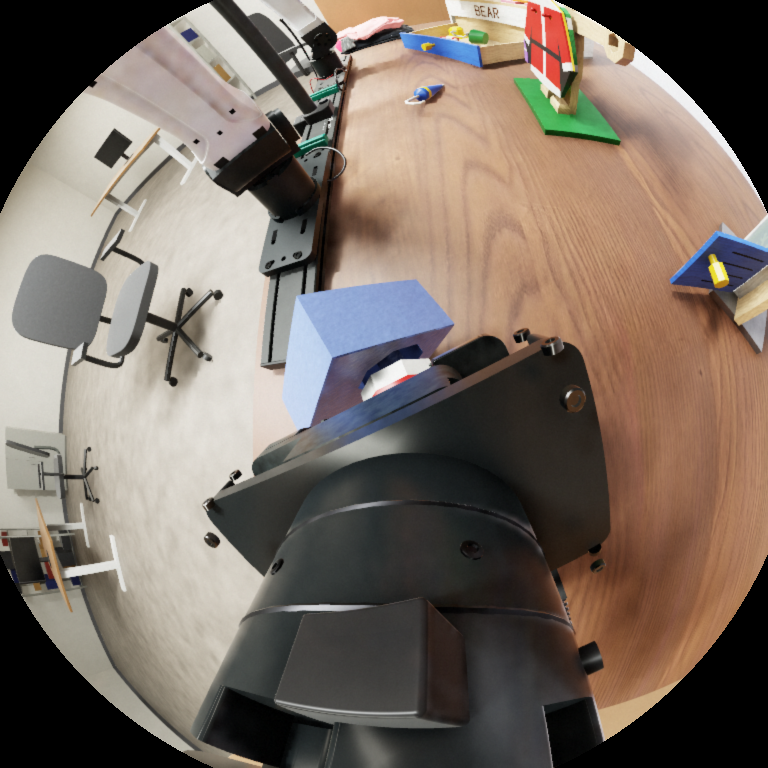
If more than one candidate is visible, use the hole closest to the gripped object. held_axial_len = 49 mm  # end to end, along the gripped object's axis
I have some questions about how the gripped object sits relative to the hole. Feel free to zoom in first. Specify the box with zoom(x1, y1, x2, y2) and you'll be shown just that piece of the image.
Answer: zoom(290, 280, 450, 440)
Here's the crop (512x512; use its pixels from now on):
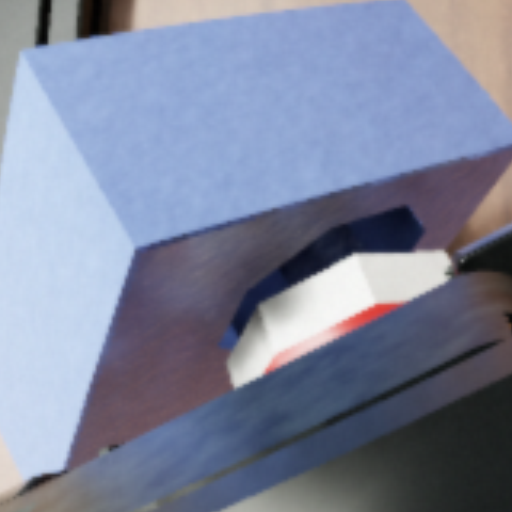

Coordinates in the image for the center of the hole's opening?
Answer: (325, 286)

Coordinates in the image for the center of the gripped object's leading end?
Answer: (349, 324)

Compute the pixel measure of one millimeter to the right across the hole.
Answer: 5.5

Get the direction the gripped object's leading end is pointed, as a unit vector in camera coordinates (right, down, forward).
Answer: [-0.31, -0.83, 0.46]

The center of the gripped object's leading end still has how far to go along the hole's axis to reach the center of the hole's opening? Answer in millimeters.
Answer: 12 mm

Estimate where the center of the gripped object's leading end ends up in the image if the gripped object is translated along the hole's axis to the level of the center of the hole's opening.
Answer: (313, 271)

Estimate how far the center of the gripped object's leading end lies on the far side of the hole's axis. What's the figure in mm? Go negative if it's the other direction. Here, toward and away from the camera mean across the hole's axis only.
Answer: -10

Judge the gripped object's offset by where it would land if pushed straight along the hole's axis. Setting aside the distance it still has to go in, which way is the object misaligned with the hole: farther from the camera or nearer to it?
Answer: Nearer

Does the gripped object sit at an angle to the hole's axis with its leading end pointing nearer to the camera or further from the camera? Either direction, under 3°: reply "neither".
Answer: Further

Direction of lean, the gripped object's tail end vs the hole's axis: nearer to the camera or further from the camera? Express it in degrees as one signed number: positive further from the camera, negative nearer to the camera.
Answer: -10

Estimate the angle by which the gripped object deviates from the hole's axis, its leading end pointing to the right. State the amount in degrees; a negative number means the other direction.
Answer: 11

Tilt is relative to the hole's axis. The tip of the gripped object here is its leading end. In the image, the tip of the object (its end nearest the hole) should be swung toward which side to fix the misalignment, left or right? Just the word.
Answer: left
